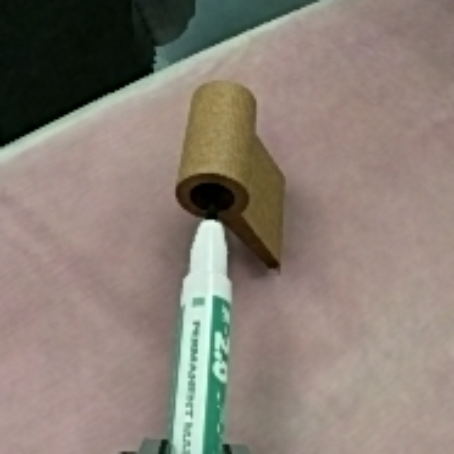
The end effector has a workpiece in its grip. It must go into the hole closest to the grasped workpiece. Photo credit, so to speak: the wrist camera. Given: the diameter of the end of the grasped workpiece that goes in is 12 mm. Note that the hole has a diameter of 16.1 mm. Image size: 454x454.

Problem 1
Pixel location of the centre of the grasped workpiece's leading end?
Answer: (212, 205)
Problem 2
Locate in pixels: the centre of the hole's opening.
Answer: (212, 197)
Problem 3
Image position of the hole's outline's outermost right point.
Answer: (235, 200)
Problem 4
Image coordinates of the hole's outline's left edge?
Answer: (189, 194)
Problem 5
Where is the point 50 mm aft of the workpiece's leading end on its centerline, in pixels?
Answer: (203, 336)
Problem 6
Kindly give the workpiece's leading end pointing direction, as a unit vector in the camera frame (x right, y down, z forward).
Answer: [0.09, -0.81, 0.58]
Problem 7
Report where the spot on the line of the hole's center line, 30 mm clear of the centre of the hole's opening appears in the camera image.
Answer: (202, 270)
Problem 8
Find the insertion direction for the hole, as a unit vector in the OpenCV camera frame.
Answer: [0.14, -0.80, 0.58]
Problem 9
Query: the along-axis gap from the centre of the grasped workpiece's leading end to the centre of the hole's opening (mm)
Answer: 2 mm
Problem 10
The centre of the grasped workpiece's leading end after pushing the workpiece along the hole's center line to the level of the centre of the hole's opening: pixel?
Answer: (212, 200)
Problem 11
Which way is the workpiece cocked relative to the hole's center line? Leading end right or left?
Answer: Left
